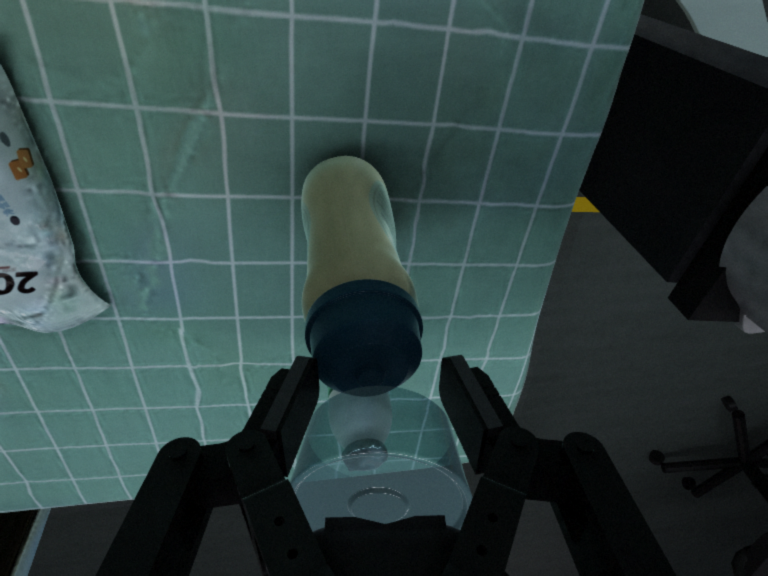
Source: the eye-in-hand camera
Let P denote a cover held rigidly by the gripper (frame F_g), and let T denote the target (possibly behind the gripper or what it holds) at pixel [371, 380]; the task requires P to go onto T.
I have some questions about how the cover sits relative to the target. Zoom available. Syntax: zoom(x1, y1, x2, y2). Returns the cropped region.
zoom(250, 290, 490, 530)
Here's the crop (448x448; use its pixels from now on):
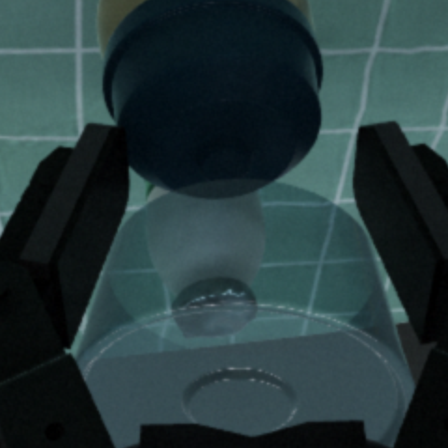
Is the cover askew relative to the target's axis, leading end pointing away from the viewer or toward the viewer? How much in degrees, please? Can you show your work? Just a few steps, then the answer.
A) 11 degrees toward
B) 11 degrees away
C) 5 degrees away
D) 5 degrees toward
Leading end at [242, 274]
20 mm back along its center line: [240, 376]
If it were straight, that would be at [258, 380]
The difference has a component of 5.8 px toward the viewer
At about 3.19 px/mm, that's 5.8 / 3.19 = 1.8 mm
Its back end leans asin(1.8 / 20) = 5° that way, so its leading end points away from the viewer
Final answer: C
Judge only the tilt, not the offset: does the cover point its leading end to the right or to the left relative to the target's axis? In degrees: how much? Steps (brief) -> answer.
Leading end at [242, 274]
20 mm back along its center line: [240, 376]
If it were straight, that would be at [258, 380]
The difference has a component of 16.4 px to the left
At about 6.26 px/mm, that's 16.4 / 6.26 = 2.6 mm
Its back end leans asin(2.6 / 20) = 7° that way, so its leading end points to the right
Final answer: right, 7 degrees
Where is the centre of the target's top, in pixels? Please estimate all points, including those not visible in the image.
[226, 168]
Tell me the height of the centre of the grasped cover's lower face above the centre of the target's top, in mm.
24.8 mm
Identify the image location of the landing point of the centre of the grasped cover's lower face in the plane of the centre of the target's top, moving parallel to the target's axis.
[226, 167]
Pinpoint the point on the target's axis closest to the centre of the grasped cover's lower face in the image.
[242, 275]
